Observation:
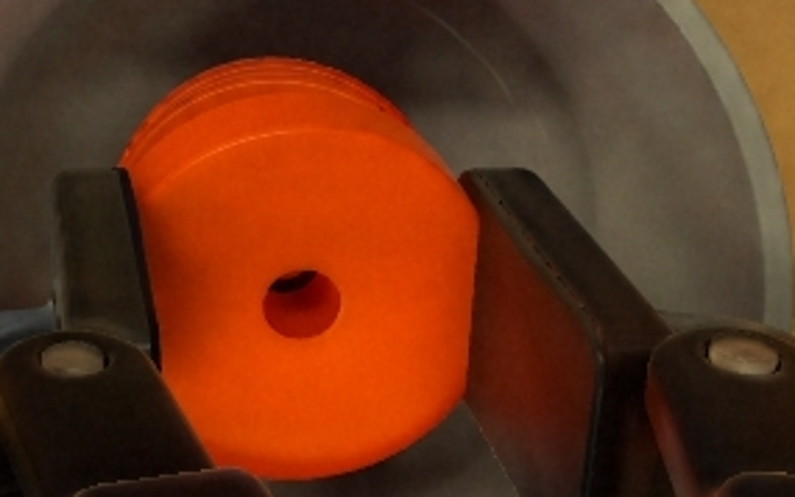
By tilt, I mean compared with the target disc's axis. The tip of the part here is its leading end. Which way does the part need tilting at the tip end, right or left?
Right
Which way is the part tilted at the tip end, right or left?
Left
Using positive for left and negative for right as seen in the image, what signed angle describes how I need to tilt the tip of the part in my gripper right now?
-7.7°
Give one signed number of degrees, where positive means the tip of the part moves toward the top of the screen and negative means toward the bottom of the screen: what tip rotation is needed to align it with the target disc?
-18.1
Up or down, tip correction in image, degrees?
Down 18.1°
